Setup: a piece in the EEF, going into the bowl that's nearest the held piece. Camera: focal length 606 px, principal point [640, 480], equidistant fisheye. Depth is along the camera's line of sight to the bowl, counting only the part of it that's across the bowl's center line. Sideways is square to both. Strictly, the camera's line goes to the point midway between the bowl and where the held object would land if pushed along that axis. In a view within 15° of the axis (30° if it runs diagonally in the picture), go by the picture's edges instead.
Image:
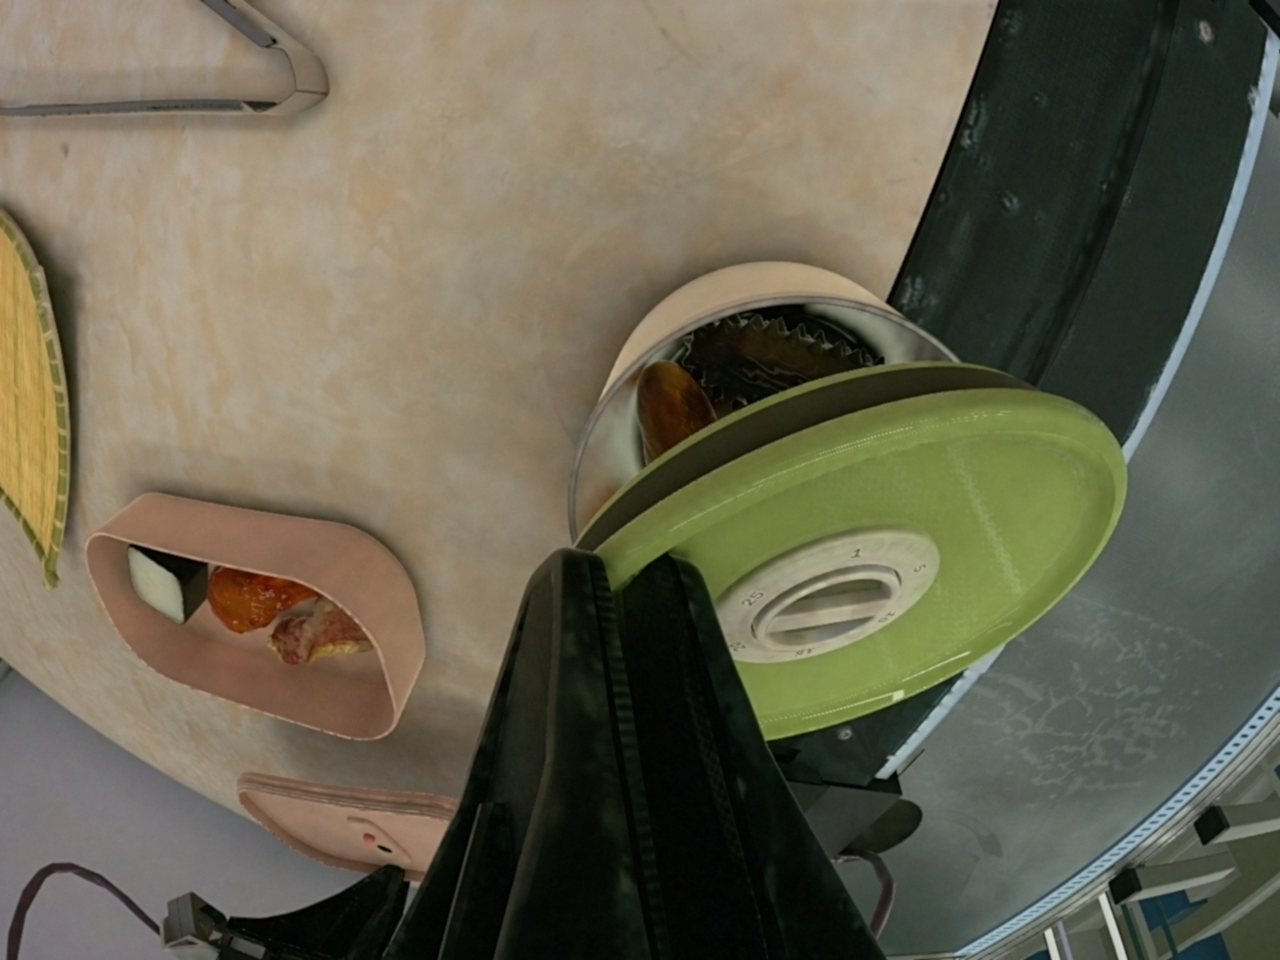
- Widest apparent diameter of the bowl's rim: 426 px
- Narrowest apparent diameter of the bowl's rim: 367 px
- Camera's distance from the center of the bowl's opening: 15.3 cm
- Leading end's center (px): [829, 573]
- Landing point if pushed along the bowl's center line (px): [804, 492]
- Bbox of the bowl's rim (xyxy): [573, 304, 996, 678]
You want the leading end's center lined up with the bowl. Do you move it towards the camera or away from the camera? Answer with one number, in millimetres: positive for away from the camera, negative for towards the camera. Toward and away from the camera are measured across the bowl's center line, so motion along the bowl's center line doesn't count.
8.2
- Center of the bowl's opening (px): [794, 524]
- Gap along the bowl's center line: 32.6 mm
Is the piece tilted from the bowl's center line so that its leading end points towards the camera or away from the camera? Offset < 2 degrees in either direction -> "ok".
Towards
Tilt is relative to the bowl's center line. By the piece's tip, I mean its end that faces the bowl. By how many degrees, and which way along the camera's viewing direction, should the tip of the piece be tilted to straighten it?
24° away from the camera
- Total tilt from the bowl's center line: 25 degrees
